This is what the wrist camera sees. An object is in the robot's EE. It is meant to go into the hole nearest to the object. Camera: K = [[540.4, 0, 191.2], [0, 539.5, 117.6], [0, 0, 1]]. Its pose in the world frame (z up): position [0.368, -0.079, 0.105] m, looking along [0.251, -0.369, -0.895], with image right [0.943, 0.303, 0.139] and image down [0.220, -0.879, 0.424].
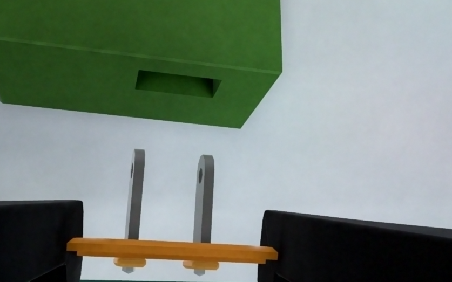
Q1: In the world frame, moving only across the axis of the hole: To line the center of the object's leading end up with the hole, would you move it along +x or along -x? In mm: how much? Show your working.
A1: Move right ≈ 0.2 mm, along [0.96, 0.24, 0.14]
Move farther from the camera ≈ 10.3 mm, along [0.27, -0.70, -0.67]
x: 0.2 × 0.96 + 10.3 × 0.27 = 3.0 mm
So: 3.0 mm +x

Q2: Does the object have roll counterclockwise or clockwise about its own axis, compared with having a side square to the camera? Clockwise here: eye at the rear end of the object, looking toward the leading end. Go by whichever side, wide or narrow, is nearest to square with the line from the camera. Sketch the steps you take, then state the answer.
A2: Across its leading end, its midline runs from [133, 149] to [211, 155]
Square to the camera, that would run from [133, 151] to [212, 154]
So it's rolled about 10° clockwise
So: Clockwise

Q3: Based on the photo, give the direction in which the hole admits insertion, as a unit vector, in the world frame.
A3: [-0.07, 0.68, -0.73]

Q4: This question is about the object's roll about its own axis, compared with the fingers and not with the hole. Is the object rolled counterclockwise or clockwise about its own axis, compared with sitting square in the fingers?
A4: Clockwise

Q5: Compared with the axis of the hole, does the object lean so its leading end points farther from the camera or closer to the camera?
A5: Closer

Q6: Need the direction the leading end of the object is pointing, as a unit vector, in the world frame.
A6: [-0.11, 0.77, -0.63]

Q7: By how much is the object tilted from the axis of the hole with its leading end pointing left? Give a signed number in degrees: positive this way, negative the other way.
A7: 0

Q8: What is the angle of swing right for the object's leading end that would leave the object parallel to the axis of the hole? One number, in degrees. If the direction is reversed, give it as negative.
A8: 0

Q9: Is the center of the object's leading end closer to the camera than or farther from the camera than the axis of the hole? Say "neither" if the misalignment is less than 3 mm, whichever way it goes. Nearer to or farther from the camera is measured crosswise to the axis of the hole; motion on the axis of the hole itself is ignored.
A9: Closer

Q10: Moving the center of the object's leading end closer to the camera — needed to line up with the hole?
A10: No

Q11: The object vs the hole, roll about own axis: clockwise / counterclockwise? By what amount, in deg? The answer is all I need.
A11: 2° clockwise

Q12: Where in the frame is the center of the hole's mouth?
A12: [177, 84]

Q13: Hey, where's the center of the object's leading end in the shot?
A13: [172, 152]

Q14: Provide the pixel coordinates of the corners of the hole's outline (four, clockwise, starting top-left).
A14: [138, 69], [222, 80], [212, 98], [134, 89]

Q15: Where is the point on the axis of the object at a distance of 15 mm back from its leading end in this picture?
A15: [168, 238]

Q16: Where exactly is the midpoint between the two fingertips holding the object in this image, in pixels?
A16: [172, 239]

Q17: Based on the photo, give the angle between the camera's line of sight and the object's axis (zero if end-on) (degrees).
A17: 79

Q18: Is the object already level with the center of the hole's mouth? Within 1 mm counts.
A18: No

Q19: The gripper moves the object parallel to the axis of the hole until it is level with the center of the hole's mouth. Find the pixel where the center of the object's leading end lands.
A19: [177, 60]
